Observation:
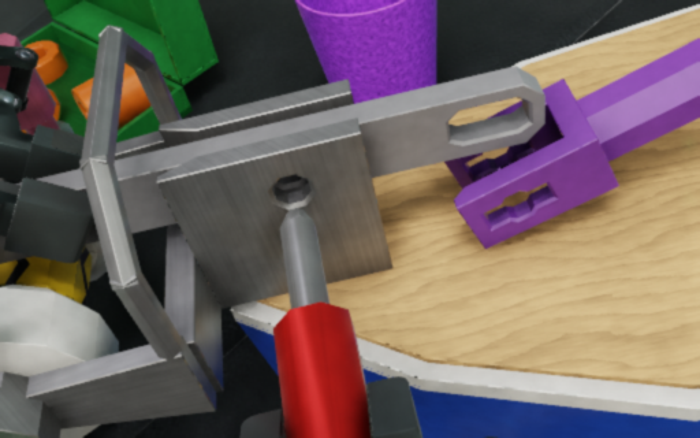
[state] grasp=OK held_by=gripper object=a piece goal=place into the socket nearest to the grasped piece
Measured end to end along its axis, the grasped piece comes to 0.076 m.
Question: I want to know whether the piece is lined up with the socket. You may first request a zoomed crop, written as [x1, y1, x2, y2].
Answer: [200, 110, 380, 290]
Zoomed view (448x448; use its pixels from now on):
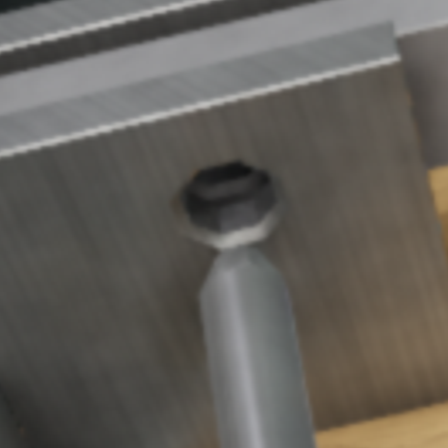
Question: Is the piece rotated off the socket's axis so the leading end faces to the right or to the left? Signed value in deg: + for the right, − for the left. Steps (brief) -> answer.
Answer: Leading end at (238, 259)
20 mm back along its center line: (264, 418)
If it were straight, that would be at (257, 418)
The difference has a component of 6.5 px to the right
At about 11.3 px/mm, that's 6.5 / 11.3 = 0.6 mm
Its rear end leans asin(0.6 / 20) = 2° that way, so its leading end points to the left
=> -2
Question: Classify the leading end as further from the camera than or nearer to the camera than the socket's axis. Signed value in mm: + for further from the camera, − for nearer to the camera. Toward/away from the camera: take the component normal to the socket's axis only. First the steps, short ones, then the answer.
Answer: Leading end at (238, 259), socket at (230, 204)
Gap along the axis ≈ 9.5 mm
Pushed straight in, it lands at (229, 191)
Its miss has a component of 12.7 px nearer to the camera
Scale that way ≈ 7.33 px/mm
Offset = 12.7 / 7.33 = 1.7 mm
=> -1.7
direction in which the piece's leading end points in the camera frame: [-0.16, -0.71, 0.68]
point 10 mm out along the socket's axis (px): (238, 275)
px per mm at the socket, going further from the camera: 7.3
